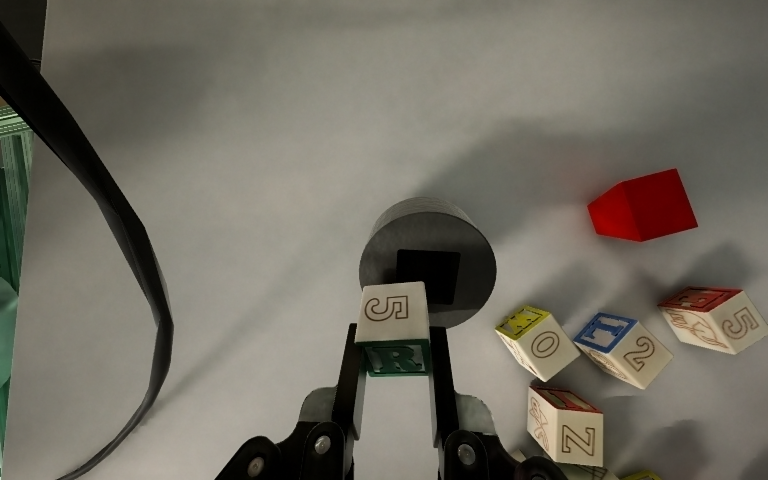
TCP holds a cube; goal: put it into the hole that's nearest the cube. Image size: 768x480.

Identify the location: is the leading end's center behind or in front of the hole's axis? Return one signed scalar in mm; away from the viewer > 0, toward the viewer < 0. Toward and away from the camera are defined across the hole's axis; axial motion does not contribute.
10
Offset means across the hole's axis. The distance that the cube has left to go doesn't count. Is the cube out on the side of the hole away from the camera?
Yes
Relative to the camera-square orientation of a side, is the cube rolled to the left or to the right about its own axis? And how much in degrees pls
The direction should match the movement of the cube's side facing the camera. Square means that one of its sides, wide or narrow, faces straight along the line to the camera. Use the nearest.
10° left
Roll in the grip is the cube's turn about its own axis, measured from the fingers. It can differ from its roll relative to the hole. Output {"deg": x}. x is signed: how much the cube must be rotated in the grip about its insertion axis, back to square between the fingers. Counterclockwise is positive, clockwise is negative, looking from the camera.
{"deg": -8}
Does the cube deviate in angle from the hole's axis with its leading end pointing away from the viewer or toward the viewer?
Toward
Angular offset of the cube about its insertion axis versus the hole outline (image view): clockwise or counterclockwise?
counterclockwise
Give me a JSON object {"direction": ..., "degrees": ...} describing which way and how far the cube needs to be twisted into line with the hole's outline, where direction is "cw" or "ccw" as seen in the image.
{"direction": "cw", "degrees": 11}
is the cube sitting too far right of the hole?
no
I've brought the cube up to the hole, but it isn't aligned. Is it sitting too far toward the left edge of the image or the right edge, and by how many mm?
The left edge, 16 mm
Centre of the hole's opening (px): x=426, y=278
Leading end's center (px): x=397, y=302
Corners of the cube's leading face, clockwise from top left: x=362, y=285, x=424, y=280, x=429, y=318, x=374, y=322
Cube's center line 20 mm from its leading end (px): x=396, y=337
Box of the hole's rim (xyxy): [394, 249, 461, 305]
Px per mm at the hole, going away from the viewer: 1.7
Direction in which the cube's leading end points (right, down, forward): [0.07, -0.60, 0.80]
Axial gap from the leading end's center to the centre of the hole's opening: 7 mm
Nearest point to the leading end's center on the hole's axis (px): x=427, y=285
